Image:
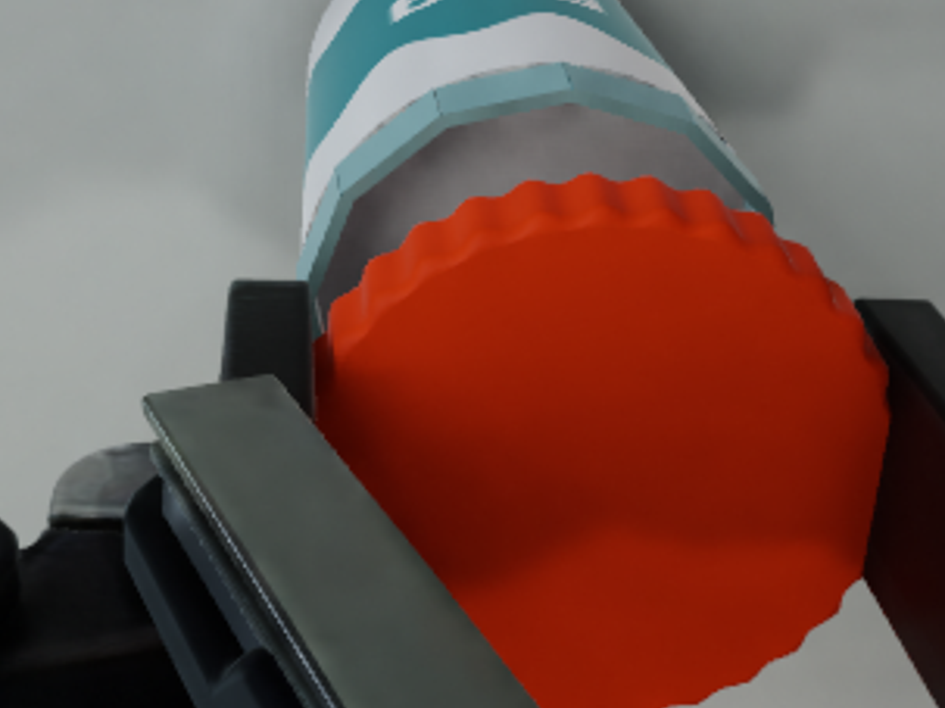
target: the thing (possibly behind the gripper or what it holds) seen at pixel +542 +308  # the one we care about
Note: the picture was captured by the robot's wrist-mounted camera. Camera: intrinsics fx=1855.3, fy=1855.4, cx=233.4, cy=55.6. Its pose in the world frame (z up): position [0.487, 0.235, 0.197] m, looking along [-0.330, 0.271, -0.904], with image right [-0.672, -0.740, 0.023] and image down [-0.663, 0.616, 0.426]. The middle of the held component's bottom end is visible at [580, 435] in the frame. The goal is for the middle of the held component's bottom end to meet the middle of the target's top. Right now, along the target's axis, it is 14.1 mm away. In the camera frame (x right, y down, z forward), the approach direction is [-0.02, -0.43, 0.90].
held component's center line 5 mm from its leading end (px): [589, 467]
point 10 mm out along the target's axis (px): [561, 369]
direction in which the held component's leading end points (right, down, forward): [0.02, -0.37, 0.93]
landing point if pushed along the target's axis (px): [552, 344]
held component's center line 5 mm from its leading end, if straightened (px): [592, 470]
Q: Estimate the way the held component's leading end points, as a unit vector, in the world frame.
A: [-0.07, 0.01, -1.00]
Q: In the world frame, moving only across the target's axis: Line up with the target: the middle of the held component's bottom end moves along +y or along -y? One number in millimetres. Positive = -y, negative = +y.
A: +1.8
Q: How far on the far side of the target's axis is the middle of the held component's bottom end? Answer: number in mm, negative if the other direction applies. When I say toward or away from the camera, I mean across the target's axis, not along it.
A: +4.3
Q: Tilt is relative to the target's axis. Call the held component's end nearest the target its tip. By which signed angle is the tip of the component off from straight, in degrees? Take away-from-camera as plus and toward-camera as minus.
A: +4°
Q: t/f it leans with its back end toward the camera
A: true
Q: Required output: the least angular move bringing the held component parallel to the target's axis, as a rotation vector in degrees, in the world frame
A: [-1, -4, 0]
